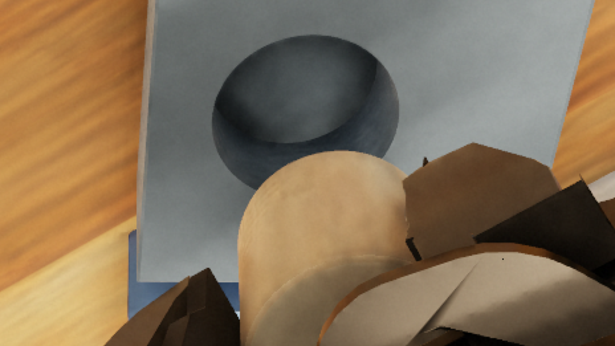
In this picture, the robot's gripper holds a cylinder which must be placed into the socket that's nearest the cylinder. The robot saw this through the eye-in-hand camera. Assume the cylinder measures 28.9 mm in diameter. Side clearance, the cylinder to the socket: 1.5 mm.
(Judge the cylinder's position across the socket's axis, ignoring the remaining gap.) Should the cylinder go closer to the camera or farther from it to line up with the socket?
Closer
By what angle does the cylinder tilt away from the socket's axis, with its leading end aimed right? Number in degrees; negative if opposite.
1.8
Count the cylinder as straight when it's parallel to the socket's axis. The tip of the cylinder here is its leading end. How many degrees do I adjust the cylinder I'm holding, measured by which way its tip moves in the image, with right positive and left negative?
-1.8°
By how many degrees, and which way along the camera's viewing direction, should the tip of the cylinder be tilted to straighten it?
8.9° toward the camera
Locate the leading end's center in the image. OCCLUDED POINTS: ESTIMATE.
(336, 237)
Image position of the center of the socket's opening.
(306, 120)
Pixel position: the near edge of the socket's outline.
(283, 38)
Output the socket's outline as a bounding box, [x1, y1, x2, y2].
[211, 34, 398, 199]
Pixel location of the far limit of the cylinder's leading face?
(358, 319)
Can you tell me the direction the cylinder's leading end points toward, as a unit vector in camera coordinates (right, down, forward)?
[-0.06, -0.29, 0.95]
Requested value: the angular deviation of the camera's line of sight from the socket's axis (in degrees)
31.9 degrees
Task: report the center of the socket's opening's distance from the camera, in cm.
17.7 cm
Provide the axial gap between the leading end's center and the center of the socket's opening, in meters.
0.0268 m
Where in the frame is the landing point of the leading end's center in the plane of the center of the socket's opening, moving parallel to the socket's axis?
(309, 141)
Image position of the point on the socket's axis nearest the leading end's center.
(333, 214)
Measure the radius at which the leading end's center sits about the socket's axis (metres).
0.0042 m
